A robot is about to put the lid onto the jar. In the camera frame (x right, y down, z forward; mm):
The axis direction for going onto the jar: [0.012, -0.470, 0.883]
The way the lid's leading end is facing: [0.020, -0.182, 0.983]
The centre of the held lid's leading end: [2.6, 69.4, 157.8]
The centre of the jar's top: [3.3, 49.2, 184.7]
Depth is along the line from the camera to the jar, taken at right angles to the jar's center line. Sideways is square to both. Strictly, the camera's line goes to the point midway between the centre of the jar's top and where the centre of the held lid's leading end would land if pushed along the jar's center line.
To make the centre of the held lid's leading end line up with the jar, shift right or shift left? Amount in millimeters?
right, 0.4 mm
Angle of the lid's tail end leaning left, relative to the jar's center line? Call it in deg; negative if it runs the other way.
0
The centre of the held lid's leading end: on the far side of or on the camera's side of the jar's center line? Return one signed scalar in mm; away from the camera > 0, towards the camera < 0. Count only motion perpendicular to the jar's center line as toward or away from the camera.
5.2
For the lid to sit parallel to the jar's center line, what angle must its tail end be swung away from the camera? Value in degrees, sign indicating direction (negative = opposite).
18
